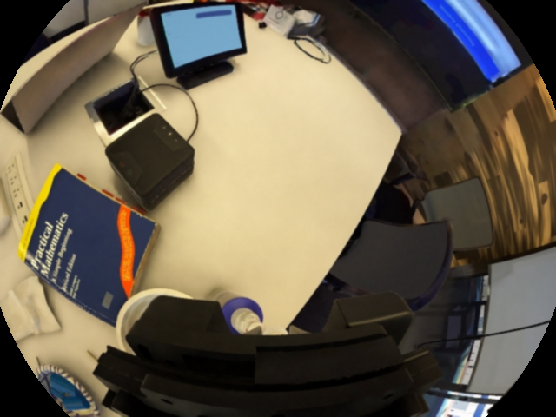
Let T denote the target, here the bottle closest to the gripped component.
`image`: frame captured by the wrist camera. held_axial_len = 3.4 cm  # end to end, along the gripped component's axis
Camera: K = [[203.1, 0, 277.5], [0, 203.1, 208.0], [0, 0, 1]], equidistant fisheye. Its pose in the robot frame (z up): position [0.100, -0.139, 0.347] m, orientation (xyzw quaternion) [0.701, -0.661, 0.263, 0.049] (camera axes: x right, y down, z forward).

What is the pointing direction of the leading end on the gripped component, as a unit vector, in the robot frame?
[-0.14, -0.42, -0.90]
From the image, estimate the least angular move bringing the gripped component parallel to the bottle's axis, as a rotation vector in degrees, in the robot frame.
[25, -8, 0]
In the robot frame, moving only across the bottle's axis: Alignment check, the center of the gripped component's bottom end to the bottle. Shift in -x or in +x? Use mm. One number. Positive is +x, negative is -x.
2.8
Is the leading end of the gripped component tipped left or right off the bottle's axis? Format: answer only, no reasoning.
Right
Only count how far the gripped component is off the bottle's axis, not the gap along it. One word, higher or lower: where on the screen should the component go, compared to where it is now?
higher
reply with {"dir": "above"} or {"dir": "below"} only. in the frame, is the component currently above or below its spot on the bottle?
{"dir": "below"}
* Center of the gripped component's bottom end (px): (275,338)
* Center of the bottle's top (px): (257,331)
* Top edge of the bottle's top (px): (257,322)
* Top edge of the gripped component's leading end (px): (275,325)
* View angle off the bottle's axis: 26°
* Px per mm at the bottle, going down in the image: 1.0
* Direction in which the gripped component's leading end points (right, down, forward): [-0.01, 0.43, 0.90]
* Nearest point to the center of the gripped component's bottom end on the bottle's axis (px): (264,336)
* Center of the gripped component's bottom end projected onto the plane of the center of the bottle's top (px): (267,332)
